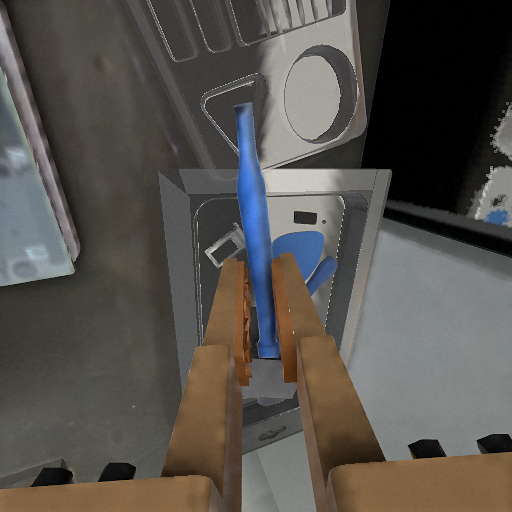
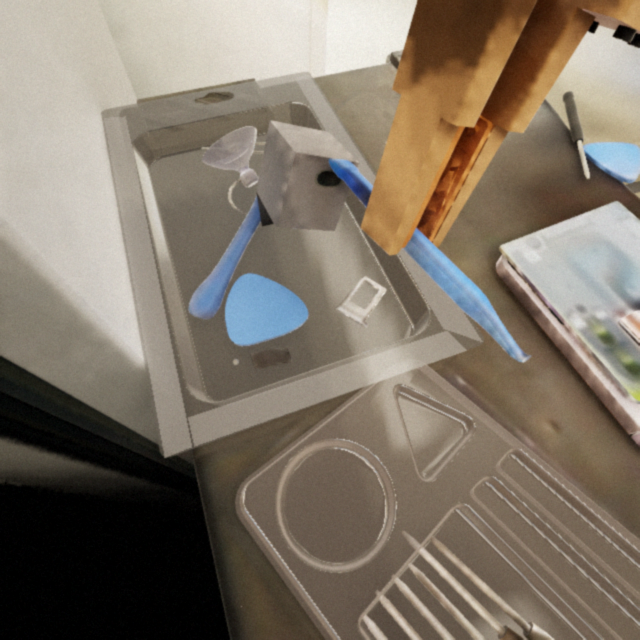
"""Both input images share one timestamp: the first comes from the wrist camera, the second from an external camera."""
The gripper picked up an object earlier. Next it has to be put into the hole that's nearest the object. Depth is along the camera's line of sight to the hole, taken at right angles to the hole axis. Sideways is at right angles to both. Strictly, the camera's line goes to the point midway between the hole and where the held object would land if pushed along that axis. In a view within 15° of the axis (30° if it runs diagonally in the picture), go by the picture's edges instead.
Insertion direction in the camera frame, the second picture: [-0.36, -0.68, 0.63]
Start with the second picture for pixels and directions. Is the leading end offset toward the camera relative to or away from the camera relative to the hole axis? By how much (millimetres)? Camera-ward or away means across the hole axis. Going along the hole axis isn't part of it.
Toward, 5 mm
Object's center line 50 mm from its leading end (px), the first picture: (256, 244)
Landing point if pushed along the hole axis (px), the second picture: (334, 157)
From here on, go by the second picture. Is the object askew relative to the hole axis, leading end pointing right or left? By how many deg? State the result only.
Left, 2°
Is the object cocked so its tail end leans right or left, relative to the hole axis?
Right
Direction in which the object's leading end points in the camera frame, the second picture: [-0.51, -0.73, 0.46]
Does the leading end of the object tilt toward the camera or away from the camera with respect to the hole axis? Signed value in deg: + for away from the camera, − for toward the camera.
-13
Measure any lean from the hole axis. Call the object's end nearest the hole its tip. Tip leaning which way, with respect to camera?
Toward the camera.
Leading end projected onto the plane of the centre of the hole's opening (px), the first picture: (268, 360)
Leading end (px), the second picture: (336, 160)
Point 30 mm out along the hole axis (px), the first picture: (277, 291)
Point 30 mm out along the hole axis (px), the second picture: (366, 223)
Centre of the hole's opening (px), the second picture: (329, 178)
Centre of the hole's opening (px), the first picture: (266, 344)
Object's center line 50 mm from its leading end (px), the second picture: (430, 256)
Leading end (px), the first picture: (269, 357)
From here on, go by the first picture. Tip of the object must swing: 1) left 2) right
1
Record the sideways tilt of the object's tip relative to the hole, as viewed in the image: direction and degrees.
Right, 13°
